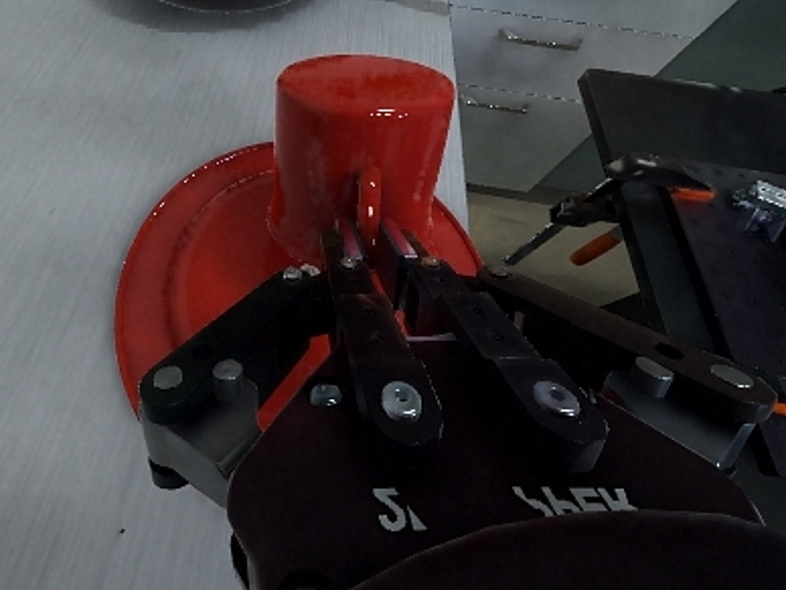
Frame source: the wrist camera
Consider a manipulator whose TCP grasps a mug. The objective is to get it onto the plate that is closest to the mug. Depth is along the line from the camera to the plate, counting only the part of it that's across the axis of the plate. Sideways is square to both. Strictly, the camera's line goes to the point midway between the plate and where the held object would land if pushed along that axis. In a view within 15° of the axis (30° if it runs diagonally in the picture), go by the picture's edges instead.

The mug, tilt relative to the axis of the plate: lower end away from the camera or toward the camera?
Toward
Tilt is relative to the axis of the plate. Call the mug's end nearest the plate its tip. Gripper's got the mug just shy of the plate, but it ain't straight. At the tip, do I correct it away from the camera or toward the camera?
Away
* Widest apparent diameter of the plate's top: 225 px
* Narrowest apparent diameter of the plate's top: 212 px
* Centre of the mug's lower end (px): [347, 219]
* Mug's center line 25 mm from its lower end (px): [351, 181]
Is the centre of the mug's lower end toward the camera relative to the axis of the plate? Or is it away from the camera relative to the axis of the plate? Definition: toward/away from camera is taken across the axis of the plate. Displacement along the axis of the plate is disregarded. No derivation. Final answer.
Away
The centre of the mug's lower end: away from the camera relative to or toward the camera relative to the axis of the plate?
Away
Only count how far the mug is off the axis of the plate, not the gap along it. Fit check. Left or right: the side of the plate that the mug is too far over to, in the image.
Right
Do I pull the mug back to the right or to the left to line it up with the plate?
left
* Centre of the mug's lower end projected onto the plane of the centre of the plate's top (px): [334, 251]
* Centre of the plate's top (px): [311, 278]
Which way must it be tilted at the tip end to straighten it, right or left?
left
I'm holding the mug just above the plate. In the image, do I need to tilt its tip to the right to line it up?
No
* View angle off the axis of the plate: 20 degrees
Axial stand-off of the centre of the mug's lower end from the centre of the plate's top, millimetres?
Can't tell exactly at this size: roughly 33 to 60 mm. A closer look would settle it.
